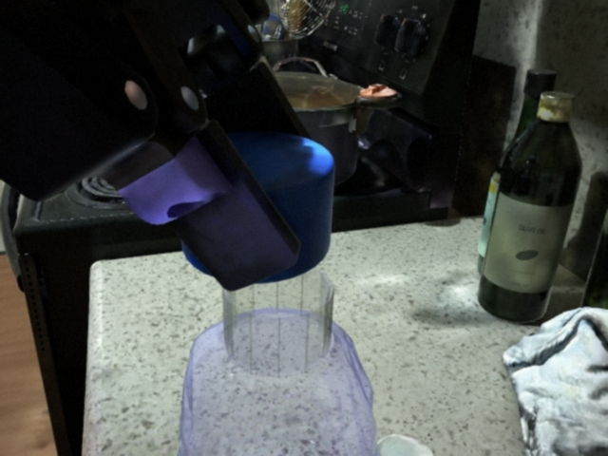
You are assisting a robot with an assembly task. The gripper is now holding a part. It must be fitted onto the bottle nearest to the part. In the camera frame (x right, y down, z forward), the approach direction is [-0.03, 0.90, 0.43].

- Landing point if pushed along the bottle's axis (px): (256,308)
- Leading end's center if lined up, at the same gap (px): (279,224)
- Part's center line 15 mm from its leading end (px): (255,196)
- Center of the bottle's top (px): (278,285)
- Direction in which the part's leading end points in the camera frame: [-0.03, 0.87, 0.50]
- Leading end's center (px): (256,243)

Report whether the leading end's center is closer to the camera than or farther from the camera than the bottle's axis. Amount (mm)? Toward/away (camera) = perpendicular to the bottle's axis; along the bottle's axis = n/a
13 mm closer

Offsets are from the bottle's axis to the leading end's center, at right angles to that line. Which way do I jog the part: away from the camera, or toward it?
away
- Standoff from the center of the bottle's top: 22 mm

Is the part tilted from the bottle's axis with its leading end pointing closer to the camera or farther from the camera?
Farther

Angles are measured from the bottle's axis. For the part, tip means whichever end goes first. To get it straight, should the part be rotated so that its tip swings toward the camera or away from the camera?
Toward the camera
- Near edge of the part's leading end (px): (254,286)

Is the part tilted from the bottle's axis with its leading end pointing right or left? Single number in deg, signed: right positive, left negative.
0

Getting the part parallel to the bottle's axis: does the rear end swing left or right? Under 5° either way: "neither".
neither
